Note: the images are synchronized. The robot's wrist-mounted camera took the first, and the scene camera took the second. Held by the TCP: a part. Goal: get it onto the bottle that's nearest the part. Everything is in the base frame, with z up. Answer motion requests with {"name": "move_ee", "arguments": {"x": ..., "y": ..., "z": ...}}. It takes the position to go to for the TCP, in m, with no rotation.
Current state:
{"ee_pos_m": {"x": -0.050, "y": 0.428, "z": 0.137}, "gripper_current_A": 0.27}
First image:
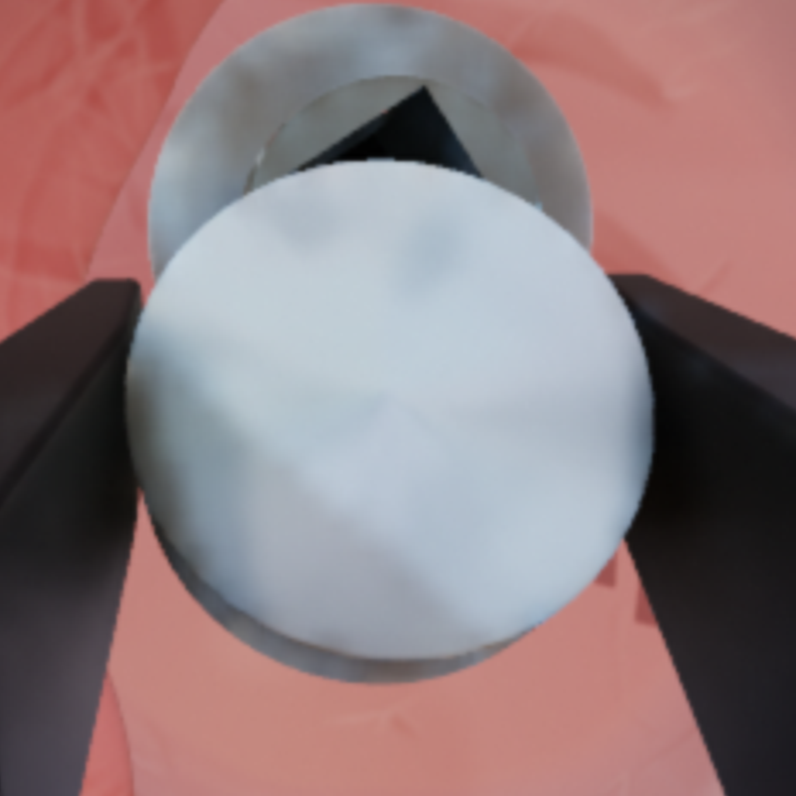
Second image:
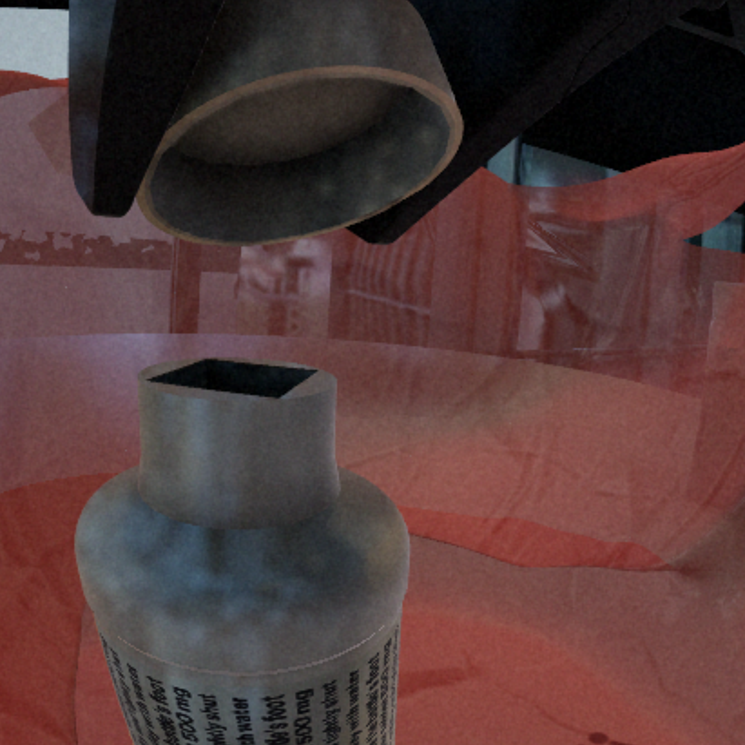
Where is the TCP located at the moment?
{"x": -0.050, "y": 0.428, "z": 0.137}
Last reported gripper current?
0.27 A
